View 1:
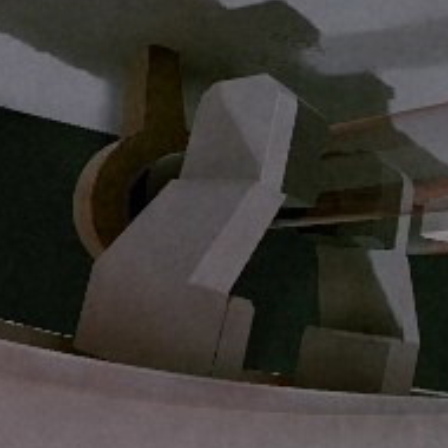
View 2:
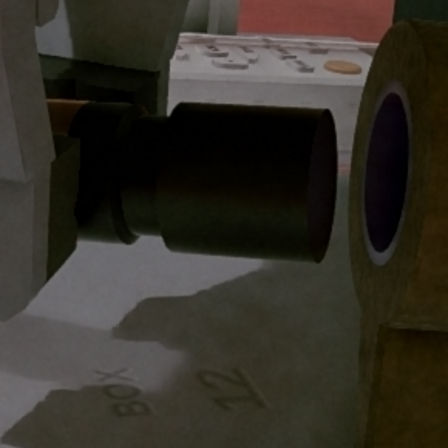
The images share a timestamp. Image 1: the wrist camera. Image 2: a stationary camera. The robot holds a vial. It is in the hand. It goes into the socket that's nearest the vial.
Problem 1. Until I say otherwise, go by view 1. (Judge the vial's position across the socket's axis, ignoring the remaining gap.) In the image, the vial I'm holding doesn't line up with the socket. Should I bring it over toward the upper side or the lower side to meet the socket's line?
lower
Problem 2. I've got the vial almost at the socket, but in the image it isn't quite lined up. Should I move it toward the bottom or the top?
bottom
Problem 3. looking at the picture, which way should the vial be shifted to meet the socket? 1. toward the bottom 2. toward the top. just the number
1
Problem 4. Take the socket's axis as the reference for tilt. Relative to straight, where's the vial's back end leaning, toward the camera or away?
It's leaning away from the camera.
